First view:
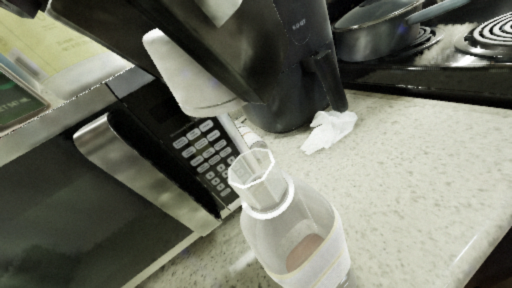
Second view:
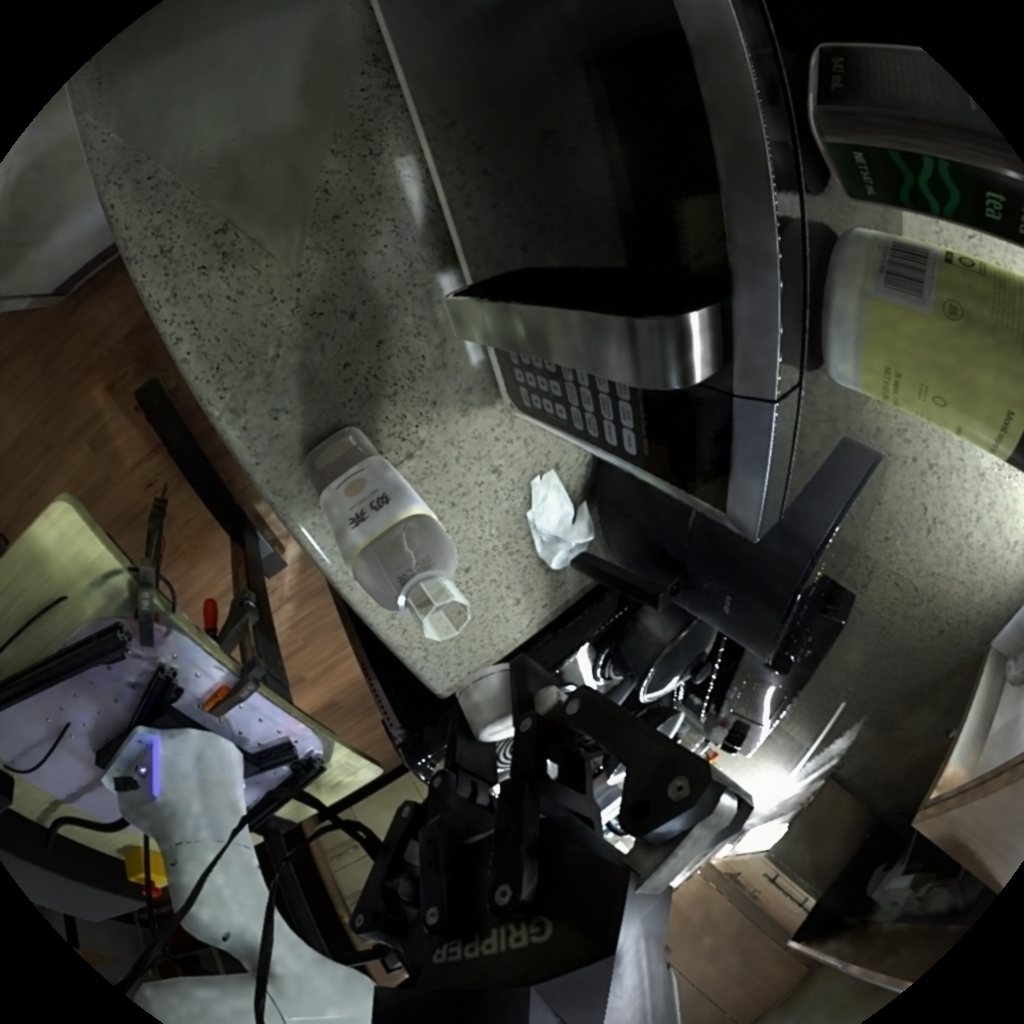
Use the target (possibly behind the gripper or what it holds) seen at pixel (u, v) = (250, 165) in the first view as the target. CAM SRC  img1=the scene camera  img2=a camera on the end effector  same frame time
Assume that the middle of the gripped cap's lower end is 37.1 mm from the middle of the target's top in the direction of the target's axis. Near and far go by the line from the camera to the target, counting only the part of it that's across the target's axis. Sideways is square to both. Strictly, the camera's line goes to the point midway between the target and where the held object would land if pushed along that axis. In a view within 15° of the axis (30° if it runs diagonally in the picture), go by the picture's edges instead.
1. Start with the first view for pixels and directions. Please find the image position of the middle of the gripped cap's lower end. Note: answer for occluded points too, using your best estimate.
(222,92)
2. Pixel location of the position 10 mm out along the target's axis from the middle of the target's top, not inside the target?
(241,152)
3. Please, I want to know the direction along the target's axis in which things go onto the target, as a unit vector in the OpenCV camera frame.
[0.40, 0.72, 0.56]
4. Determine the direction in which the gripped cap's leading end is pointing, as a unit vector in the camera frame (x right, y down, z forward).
[0.23, 0.68, 0.69]
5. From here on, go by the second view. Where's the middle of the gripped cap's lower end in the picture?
(489,681)
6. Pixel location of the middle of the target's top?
(447,620)
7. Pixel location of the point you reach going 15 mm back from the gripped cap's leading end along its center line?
(503,711)
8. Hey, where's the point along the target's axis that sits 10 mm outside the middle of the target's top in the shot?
(456,633)
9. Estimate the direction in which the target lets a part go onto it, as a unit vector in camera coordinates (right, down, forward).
[-0.54, -0.44, 0.72]
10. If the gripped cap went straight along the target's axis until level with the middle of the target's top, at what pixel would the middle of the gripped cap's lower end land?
(450,628)
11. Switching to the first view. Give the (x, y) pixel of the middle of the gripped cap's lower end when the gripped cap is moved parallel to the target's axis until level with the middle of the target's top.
(261,159)
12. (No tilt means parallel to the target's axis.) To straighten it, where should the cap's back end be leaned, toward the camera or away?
It should be leaned away from the camera.
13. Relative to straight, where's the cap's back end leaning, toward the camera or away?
It's leaning toward the camera.
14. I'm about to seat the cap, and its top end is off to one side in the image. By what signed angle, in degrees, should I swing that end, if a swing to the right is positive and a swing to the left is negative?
-7°
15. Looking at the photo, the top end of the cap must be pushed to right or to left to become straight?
left
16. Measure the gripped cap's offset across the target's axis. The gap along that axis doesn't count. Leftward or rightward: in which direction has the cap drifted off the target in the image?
Rightward
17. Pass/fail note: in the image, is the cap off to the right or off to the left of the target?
Off to the right
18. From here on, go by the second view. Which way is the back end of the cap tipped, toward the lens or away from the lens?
Away from the lens
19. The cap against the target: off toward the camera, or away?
away
